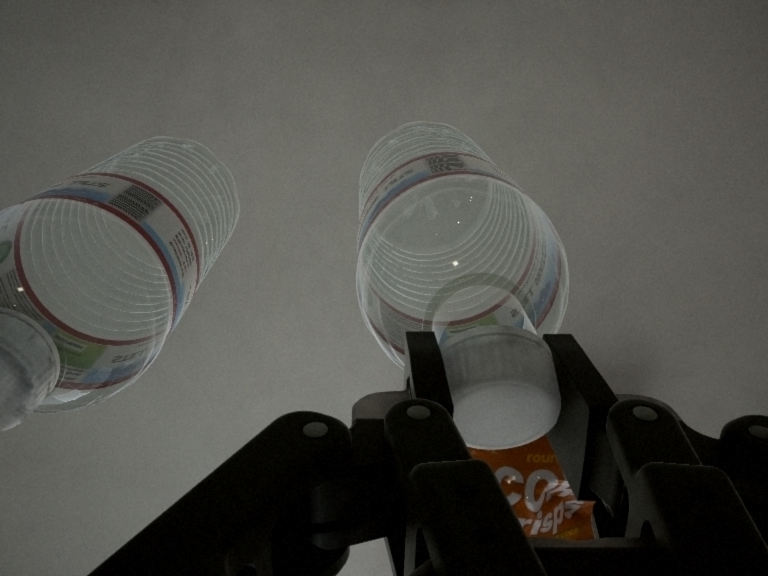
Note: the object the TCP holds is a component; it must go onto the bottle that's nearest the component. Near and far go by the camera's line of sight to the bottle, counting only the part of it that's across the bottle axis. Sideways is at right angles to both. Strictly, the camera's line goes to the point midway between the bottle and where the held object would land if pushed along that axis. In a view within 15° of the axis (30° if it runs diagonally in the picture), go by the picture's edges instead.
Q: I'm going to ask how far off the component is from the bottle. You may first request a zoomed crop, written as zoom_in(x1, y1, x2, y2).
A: zoom_in(370, 190, 640, 460)
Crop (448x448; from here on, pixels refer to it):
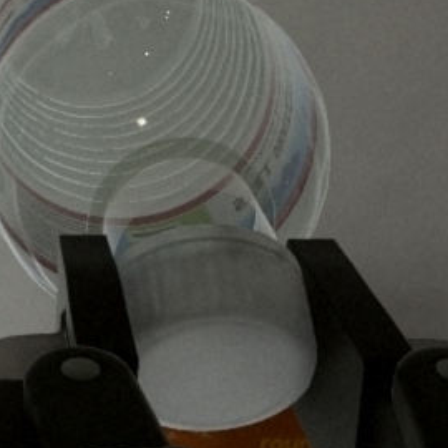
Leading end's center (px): (200, 291)
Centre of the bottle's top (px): (182, 230)
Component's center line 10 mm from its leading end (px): (209, 350)
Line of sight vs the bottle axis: 25°
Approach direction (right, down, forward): [-0.02, -0.35, 0.94]
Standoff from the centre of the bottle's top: 20.7 mm
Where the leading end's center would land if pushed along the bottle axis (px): (178, 232)
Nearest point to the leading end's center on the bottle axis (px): (204, 289)
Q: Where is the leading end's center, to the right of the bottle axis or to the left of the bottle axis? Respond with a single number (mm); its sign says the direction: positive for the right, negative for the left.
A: -0.6
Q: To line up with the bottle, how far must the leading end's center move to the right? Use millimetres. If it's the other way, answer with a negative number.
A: 0.6
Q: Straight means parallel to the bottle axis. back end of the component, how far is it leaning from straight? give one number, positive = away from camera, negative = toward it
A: +23°
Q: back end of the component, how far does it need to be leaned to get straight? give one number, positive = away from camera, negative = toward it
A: -23°
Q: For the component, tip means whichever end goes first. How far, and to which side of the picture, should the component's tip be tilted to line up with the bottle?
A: 10° to the left
